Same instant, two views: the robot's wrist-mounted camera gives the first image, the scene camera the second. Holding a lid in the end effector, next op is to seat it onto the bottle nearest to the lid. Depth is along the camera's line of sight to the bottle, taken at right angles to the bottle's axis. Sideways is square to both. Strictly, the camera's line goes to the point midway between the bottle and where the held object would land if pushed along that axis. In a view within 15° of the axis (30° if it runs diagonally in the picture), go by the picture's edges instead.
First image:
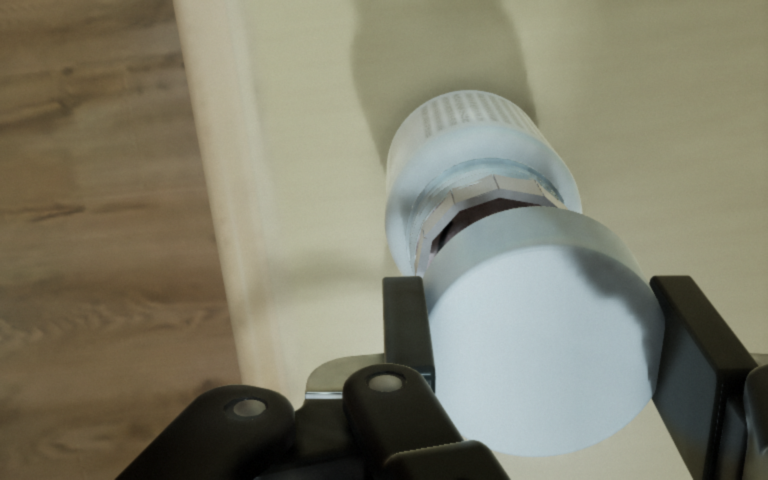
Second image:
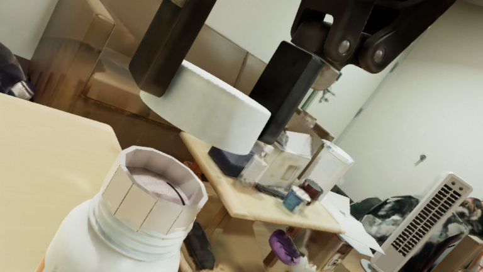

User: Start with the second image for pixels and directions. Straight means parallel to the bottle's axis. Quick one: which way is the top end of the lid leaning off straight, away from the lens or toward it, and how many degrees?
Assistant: Away from the lens, 6°
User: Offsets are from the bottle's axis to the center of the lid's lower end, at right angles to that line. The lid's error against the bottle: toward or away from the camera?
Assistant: Toward
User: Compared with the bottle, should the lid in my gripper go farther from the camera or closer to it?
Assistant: It should go farther from the camera.
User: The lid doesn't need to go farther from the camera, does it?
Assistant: Yes, it does.
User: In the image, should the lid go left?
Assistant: No
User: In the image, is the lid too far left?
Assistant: Yes
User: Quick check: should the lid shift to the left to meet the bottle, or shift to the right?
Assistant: It should shift to the right.
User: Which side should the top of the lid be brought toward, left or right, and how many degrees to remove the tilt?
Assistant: Right, 3°
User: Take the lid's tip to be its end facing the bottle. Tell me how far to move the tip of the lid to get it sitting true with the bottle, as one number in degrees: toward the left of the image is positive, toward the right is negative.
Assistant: 3°
